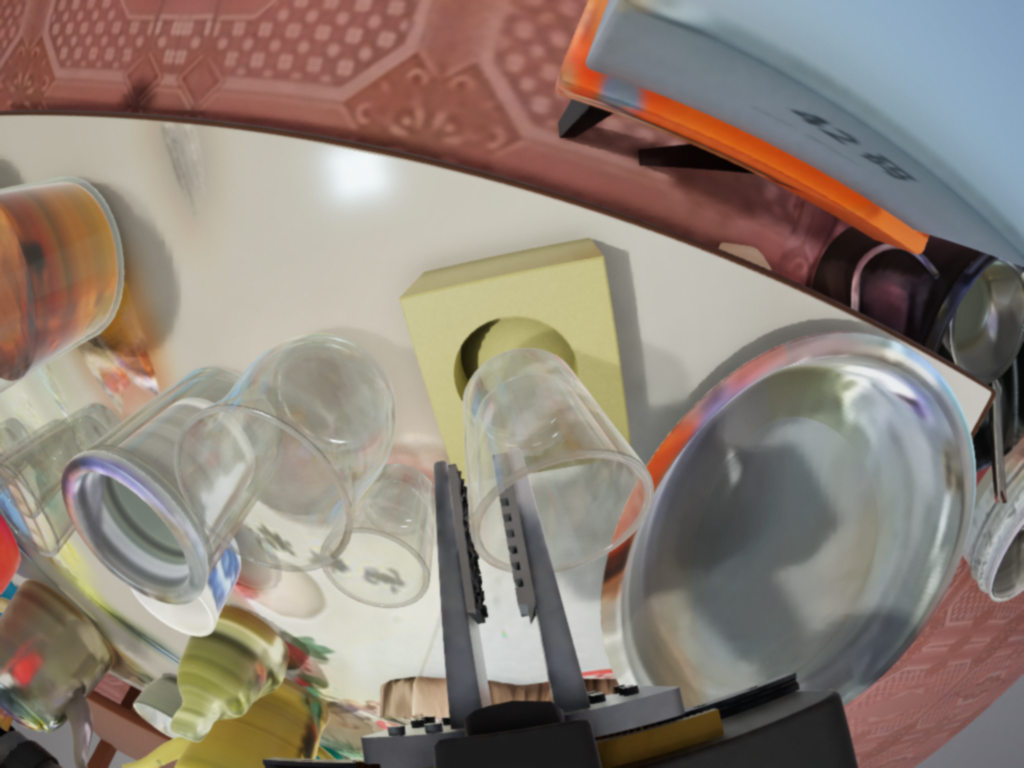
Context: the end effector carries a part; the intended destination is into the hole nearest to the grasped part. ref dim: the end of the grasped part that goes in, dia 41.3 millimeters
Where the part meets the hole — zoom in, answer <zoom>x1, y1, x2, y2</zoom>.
<zoom>380, 280, 690, 590</zoom>
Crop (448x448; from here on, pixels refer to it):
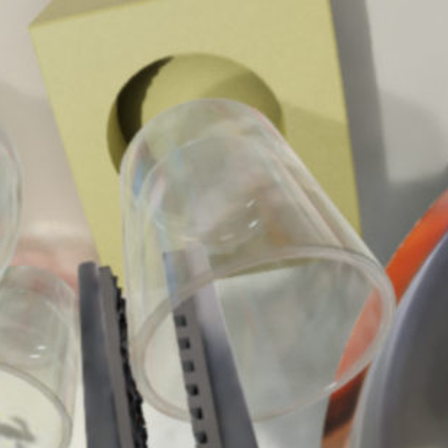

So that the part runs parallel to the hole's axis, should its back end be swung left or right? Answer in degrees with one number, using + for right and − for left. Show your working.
Leading end at (200, 165)
50 mm back along its center line: (262, 331)
If it were straight, that would be at (192, 294)
The difference has a component of 74.2 px right
At about 5.74 px/mm, that's 74.2 / 5.74 = 12.9 mm
Its back end leans asin(12.9 / 50) = 15° that way, so its leading end points left
So: -15

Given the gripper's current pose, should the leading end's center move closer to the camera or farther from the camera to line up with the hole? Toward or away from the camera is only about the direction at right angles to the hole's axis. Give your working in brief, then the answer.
Leading end at (200, 165), hole at (196, 138)
Gap along the axis ≈ 7.0 mm
Pushed straight in, it lands at (201, 152)
Its miss has a component of 13.3 px farther from the camera
Scale that way ≈ 3.85 px/mm
Offset = 13.3 / 3.85 = 3.5 mm
So: closer

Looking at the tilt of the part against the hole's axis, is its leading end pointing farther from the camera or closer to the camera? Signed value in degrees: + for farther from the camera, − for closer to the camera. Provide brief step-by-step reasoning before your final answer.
Leading end at (200, 165)
50 mm back along its center line: (262, 331)
If it were straight, that would be at (192, 294)
The difference has a component of 40.8 px farther from the camera
At about 4.54 px/mm, that's 40.8 / 4.54 = 9.0 mm
Its back end leans asin(9.0 / 50) = 10° that way, so its leading end points closer to the camera
So: -10

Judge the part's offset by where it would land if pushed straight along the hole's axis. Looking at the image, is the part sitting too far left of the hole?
No

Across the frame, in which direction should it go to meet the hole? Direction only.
left
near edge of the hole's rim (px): (202, 52)
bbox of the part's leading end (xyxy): [119, 95, 279, 227]
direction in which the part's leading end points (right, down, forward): [-0.21, -0.58, 0.79]
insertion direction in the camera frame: [0.04, -0.42, 0.91]
